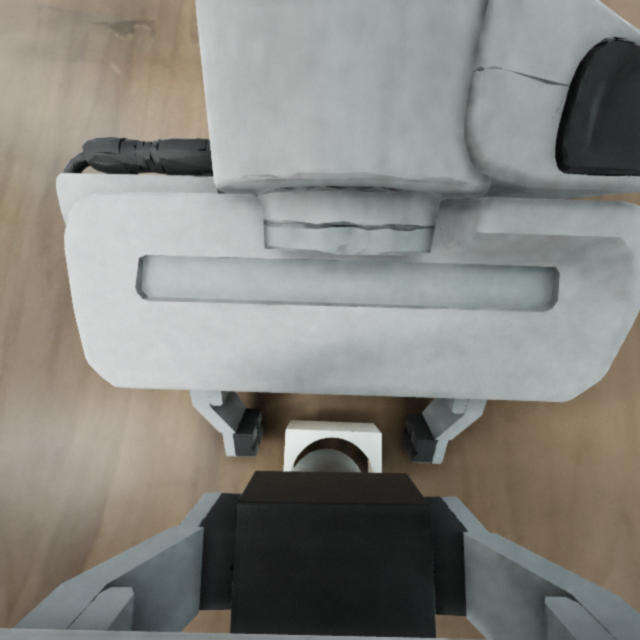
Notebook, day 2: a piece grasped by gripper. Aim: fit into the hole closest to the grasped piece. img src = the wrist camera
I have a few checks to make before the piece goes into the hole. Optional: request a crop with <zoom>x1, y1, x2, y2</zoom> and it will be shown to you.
<zoom>120, 330, 430, 640</zoom>
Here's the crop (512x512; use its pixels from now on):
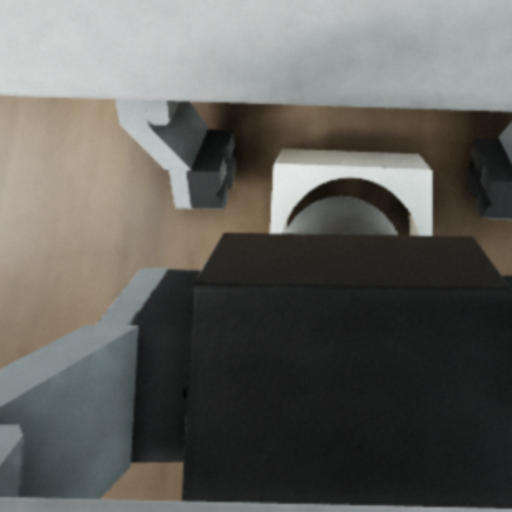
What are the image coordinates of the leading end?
[341, 262]
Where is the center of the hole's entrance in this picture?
[350, 252]
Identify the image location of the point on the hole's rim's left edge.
[279, 256]
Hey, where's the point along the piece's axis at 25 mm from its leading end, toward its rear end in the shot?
[343, 318]
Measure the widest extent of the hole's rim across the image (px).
154
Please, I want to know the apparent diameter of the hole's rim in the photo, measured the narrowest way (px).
140
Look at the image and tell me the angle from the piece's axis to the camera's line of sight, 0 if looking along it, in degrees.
25
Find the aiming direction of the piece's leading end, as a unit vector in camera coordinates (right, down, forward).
[0.01, 0.14, 0.99]
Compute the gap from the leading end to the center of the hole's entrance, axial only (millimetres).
1.4
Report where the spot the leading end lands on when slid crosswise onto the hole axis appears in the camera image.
[350, 254]
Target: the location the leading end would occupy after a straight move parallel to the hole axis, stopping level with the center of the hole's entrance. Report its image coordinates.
[341, 259]
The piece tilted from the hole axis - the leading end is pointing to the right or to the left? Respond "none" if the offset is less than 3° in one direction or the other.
none
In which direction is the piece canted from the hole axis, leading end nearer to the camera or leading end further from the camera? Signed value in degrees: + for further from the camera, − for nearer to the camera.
-1
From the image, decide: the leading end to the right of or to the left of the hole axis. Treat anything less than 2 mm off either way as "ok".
Left
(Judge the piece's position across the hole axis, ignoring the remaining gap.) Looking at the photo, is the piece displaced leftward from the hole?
Yes
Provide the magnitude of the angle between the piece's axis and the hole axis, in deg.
1
